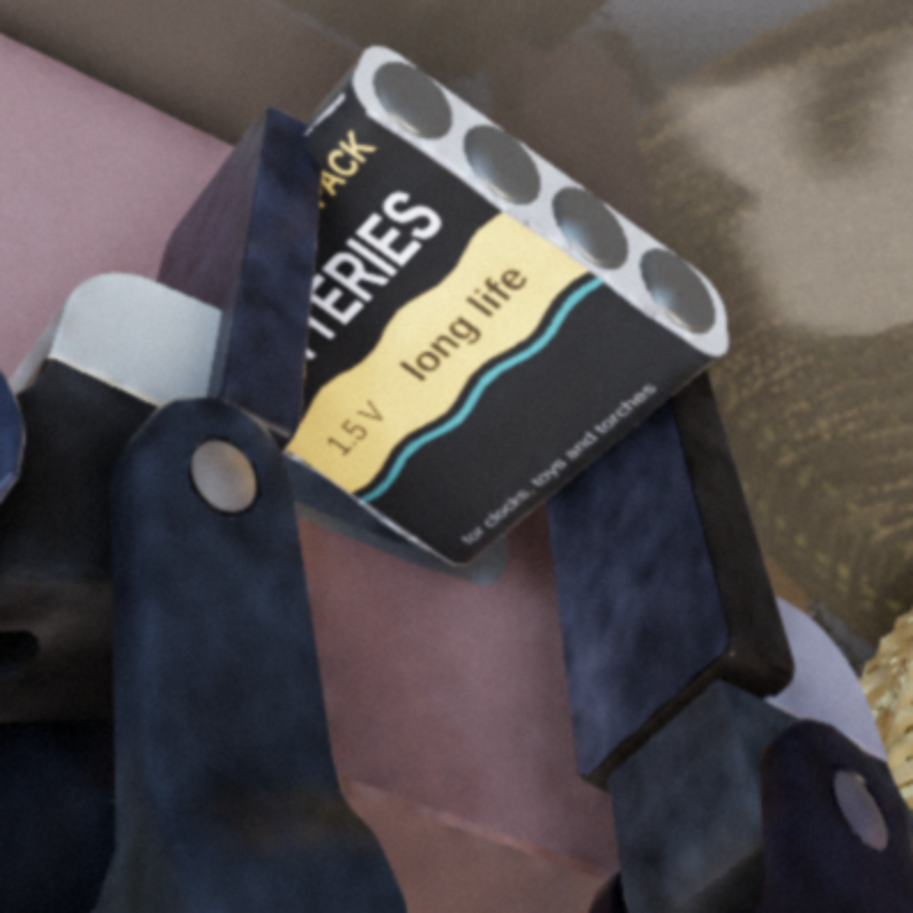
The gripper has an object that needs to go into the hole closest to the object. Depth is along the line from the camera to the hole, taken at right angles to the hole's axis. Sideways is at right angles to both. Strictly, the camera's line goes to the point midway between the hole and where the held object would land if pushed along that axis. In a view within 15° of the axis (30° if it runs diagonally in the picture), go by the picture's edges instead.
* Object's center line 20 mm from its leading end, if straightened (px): (410, 329)
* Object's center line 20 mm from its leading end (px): (415, 326)
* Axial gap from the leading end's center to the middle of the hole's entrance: 0.19 cm
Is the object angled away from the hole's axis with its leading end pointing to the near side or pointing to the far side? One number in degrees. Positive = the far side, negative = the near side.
-2
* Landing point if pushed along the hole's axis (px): (304, 436)
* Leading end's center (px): (312, 427)
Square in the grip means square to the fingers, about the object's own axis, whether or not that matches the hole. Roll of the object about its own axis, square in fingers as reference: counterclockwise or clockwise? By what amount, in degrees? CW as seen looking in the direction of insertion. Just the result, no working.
Clockwise, 9 deg
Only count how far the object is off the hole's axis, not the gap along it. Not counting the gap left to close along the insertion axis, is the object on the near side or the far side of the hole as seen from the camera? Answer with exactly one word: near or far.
far
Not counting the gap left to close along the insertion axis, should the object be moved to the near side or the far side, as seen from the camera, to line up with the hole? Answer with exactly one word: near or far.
near
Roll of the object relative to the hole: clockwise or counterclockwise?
Clockwise
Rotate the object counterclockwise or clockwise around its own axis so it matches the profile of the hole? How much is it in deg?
Counterclockwise, 12 deg
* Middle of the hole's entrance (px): (296, 446)
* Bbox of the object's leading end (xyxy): [144, 293, 476, 563]
